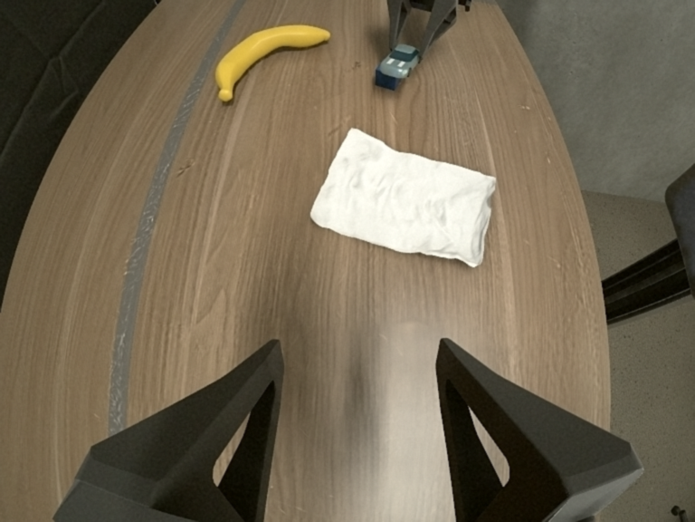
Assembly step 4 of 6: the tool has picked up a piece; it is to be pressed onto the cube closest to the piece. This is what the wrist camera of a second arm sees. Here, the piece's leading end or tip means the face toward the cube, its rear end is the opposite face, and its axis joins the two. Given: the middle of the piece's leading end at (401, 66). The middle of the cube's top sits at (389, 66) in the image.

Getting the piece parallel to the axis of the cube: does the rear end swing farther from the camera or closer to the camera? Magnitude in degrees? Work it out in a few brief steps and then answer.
Leading end at (401, 66)
20 mm back along its center line: (403, 50)
If it were straight, that would be at (402, 51)
The difference has a component of 1.7 px farther from the camera
At about 0.48 px/mm, that's 1.7 / 0.48 = 3.5 mm
Its rear end leans asin(3.5 / 20) = 10° that way, so its leading end points closer to the camera
=> 10° closer
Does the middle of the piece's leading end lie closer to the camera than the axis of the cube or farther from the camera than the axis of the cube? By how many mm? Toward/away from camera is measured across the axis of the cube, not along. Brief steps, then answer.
Leading end at (401, 66), cube at (389, 66)
Gap along the axis ≈ 9.6 mm
Pushed straight on, it lands at (400, 72)
Its miss has a component of 4.8 px closer to the camera
Scale that way ≈ 0.49 px/mm
Offset = 4.8 / 0.49 = 9.8 mm
=> 9.8 mm closer
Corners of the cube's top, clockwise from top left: (383, 58), (403, 63), (396, 75), (374, 69)
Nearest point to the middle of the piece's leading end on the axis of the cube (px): (389, 60)
